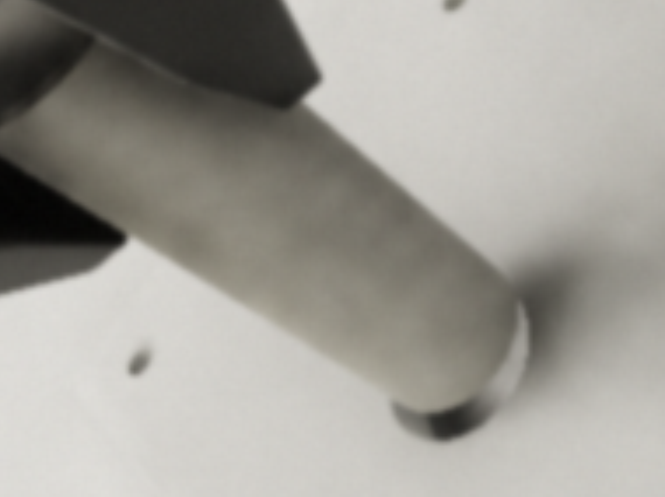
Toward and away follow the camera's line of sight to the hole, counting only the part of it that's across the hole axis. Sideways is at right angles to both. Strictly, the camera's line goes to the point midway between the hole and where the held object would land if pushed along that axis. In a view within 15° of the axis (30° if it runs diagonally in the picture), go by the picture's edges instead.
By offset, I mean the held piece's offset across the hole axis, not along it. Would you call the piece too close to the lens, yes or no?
Yes
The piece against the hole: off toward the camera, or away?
toward the camera
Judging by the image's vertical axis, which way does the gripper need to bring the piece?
Down
